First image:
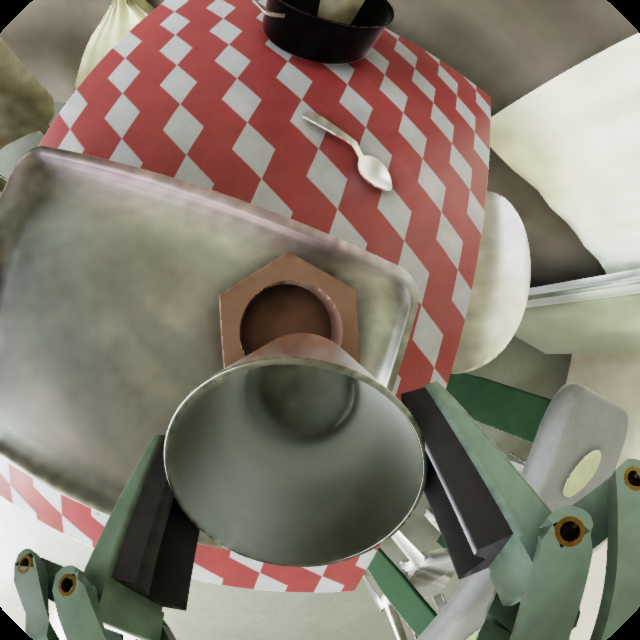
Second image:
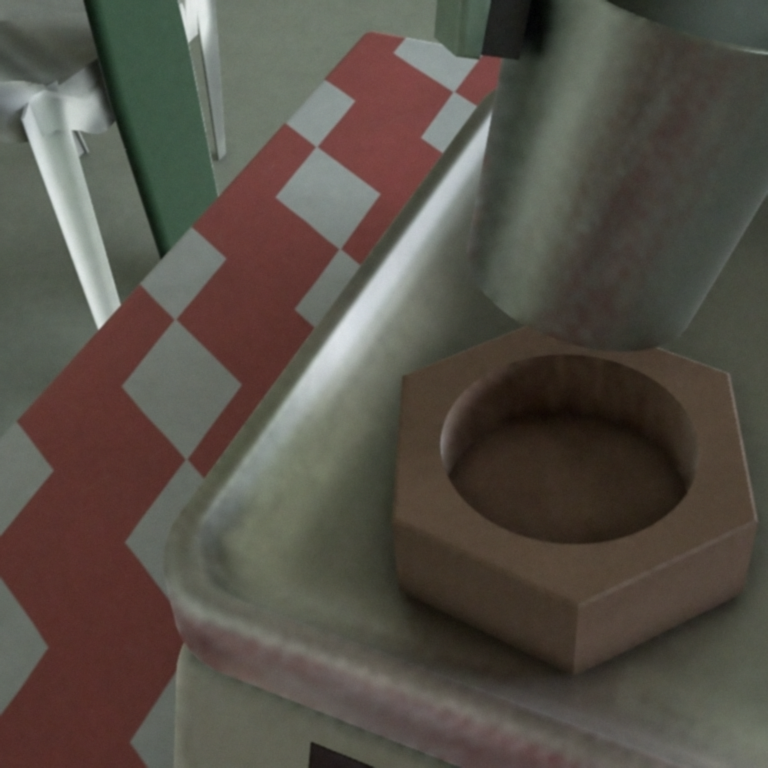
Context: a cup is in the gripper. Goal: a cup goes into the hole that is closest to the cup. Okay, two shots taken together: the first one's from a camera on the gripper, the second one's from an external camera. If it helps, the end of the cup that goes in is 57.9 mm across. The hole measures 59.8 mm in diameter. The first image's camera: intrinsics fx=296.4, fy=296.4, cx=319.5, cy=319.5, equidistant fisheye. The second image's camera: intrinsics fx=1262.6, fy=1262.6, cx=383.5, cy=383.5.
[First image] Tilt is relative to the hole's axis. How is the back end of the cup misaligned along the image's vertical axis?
Tilted down
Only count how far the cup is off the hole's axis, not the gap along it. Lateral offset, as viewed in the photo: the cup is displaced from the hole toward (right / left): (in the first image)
Left
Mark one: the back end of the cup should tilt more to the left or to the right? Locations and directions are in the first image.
right
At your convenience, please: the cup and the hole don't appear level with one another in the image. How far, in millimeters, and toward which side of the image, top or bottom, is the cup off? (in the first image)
Toward the bottom, 25 mm
